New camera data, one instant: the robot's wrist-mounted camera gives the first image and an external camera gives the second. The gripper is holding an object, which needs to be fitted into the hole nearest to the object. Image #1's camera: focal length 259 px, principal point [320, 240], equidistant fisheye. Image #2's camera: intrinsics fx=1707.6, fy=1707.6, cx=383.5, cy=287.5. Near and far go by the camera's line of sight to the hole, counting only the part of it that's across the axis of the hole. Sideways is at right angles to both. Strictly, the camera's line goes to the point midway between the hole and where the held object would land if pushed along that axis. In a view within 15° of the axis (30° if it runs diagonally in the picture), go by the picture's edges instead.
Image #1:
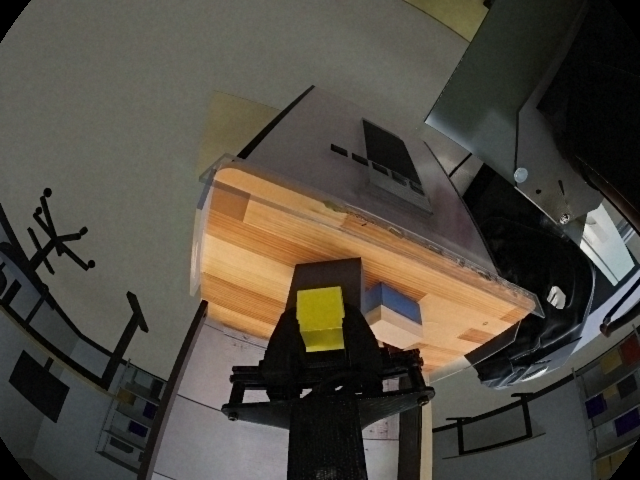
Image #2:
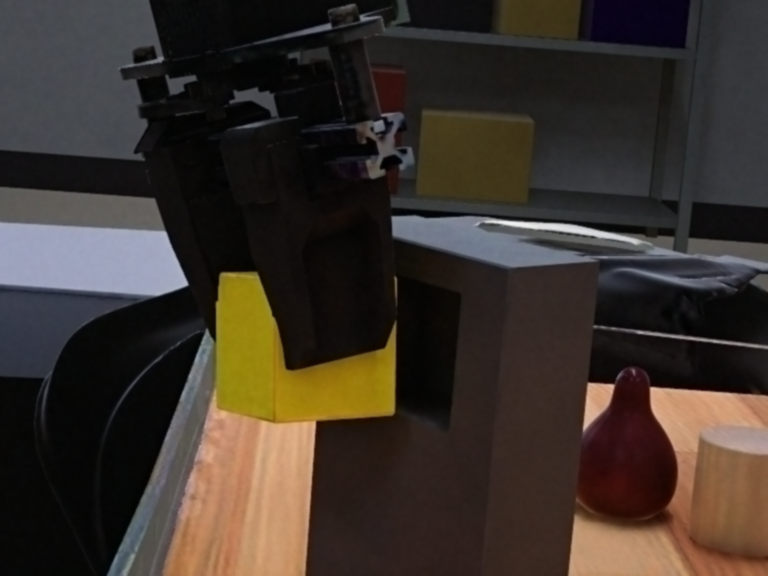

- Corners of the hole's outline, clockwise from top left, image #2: [374, 267], [461, 293], [449, 433], [364, 400]
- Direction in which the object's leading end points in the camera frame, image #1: [0.12, 0.74, 0.66]

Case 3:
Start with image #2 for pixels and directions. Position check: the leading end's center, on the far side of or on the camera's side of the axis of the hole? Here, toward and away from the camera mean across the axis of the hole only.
Far side
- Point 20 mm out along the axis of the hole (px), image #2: [338, 357]
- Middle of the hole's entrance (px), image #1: [314, 335]
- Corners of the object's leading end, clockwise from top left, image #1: [304, 314], [343, 310], [348, 348], [304, 352]

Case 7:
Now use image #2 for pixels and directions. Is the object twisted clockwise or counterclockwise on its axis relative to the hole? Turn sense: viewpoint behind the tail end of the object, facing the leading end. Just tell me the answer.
Counterclockwise

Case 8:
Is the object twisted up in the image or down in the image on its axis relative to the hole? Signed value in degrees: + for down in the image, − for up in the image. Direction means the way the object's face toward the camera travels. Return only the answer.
-8
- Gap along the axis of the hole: 0.0060 m
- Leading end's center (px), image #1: [325, 331]
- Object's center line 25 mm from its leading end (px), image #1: [320, 311]
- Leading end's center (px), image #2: [363, 340]
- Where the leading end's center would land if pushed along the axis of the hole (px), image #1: [327, 335]

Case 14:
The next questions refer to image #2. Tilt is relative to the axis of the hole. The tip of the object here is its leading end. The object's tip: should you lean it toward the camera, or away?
away

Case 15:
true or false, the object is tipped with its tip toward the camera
true
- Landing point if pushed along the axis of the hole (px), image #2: [384, 338]
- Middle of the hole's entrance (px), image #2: [411, 348]
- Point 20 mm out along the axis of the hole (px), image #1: [306, 320]

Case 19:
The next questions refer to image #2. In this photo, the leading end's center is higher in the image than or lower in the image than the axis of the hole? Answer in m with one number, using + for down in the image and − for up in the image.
-0.0029

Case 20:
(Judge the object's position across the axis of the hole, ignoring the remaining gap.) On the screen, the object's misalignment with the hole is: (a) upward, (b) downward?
(a) upward

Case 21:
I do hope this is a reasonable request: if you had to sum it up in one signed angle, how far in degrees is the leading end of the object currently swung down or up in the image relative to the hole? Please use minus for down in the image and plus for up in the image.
-3°

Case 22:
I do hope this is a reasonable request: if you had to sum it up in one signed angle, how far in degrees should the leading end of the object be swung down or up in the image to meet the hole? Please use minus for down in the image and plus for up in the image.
+3°
